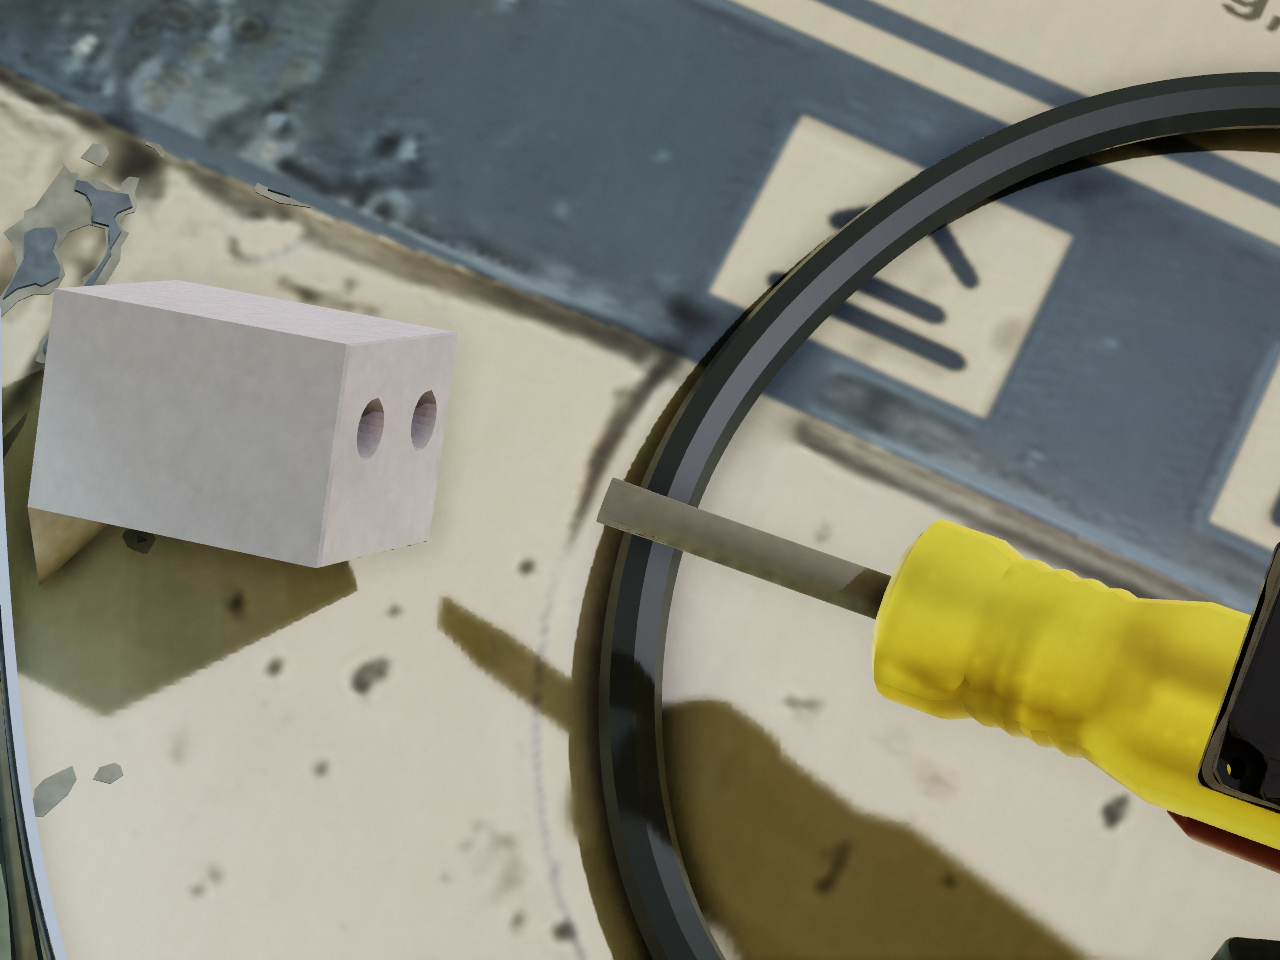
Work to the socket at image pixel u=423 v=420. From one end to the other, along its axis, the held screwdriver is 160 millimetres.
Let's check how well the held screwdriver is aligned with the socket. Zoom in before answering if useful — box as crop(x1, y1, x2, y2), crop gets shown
crop(250, 270, 780, 800)
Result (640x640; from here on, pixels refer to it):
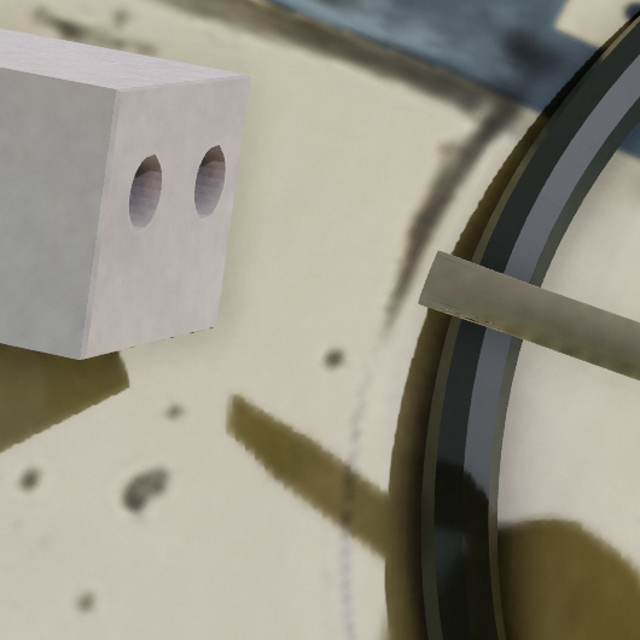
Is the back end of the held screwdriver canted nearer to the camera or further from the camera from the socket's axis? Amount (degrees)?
4° nearer
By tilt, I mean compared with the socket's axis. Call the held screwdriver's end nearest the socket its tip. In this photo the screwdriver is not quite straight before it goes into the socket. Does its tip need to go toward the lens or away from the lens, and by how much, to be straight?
Toward the lens, 4°
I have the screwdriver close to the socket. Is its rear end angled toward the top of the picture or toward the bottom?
Bottom
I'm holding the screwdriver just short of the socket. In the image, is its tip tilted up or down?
Up
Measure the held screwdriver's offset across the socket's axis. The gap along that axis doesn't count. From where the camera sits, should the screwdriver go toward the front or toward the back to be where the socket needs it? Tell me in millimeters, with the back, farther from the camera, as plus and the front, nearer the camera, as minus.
-5 mm
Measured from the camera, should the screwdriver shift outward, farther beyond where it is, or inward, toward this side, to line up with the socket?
Inward
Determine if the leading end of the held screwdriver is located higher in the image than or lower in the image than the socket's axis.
lower
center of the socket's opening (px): (210, 181)
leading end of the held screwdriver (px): (428, 277)
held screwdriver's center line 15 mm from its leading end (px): (543, 317)
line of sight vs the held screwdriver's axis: 67°
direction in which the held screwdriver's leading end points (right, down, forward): [-0.87, -0.30, 0.39]
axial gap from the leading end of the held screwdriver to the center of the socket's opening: 27 mm
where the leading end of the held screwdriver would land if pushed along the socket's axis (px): (216, 234)
